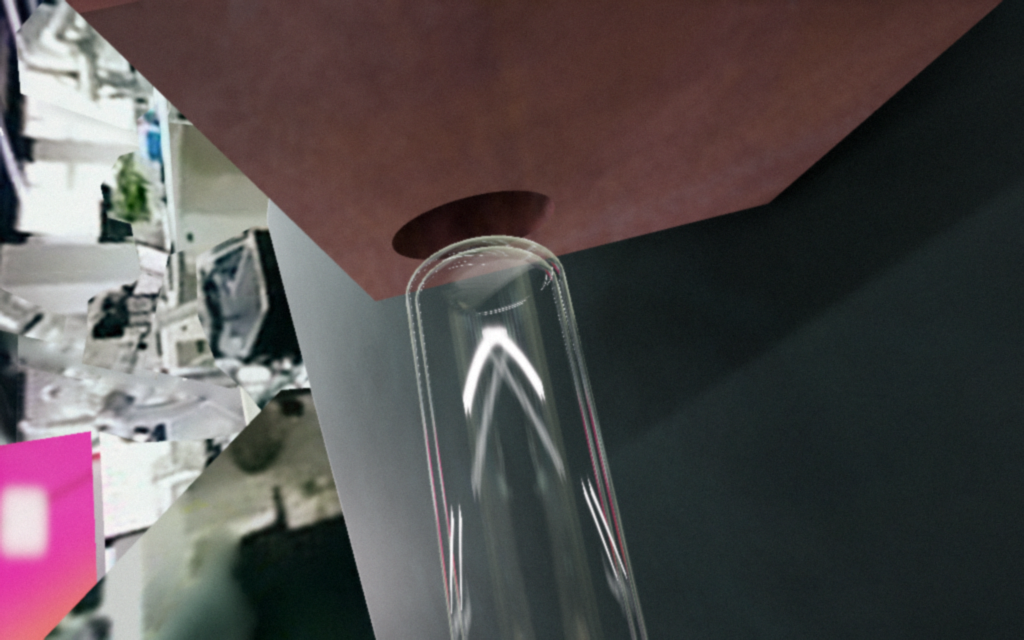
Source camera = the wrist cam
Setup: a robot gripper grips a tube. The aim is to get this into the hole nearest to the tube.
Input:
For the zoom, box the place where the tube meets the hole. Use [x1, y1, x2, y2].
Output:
[80, 50, 670, 640]
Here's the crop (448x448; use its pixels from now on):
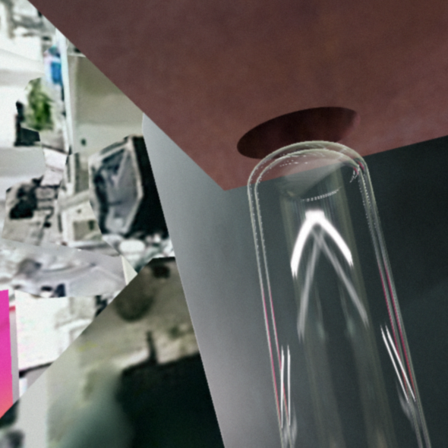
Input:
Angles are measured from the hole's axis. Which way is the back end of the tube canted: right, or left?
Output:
It's canted left.
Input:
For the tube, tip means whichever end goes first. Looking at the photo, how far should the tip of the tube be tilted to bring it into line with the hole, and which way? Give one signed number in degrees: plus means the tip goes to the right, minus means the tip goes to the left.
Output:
-4°
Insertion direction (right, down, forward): [-0.26, -0.95, 0.20]
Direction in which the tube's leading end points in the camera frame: [-0.18, -0.94, 0.28]
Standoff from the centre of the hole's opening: 2 mm
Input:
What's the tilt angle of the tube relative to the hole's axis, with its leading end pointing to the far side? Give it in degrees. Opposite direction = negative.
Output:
4
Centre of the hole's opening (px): x=299, y=135
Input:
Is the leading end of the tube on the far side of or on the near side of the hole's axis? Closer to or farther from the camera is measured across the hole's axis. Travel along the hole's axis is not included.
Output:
Far side
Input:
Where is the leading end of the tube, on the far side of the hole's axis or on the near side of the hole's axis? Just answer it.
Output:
Far side
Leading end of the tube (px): x=302, y=149
